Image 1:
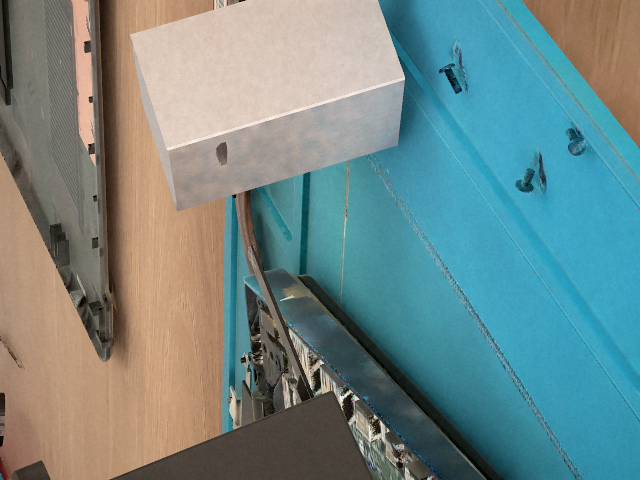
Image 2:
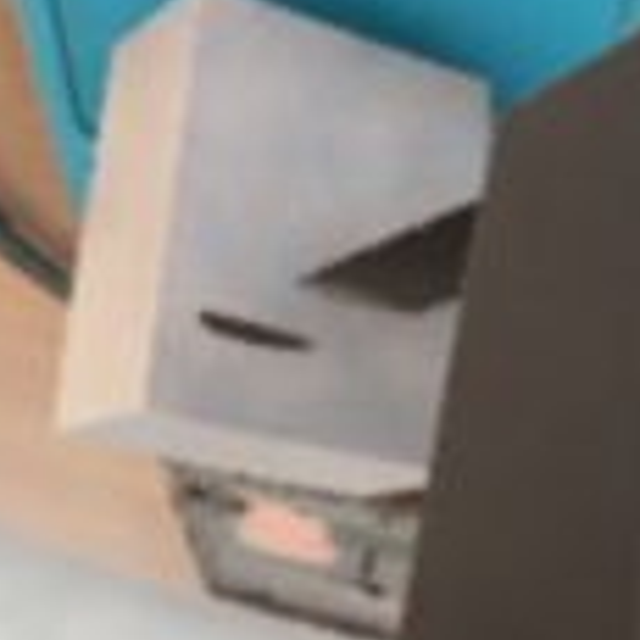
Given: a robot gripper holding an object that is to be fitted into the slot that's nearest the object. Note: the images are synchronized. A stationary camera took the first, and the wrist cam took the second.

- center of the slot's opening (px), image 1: [221, 154]
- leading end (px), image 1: [250, 250]
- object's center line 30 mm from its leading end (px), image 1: [296, 370]
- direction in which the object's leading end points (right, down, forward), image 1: [-0.36, -0.91, 0.20]
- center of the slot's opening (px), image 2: [258, 335]
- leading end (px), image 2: [349, 302]
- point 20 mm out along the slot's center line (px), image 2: [340, 306]
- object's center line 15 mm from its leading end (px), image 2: [436, 267]
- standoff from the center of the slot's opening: 25 mm
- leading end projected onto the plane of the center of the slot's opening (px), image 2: [244, 338]
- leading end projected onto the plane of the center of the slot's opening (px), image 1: [218, 153]
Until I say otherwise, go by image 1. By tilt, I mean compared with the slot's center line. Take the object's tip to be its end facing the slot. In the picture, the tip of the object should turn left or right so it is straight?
right
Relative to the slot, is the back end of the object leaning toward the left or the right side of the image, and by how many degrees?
Toward the right side, 3 degrees
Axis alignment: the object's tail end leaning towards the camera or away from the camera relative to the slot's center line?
away
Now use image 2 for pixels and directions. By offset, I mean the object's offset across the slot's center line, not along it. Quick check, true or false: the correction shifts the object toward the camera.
False
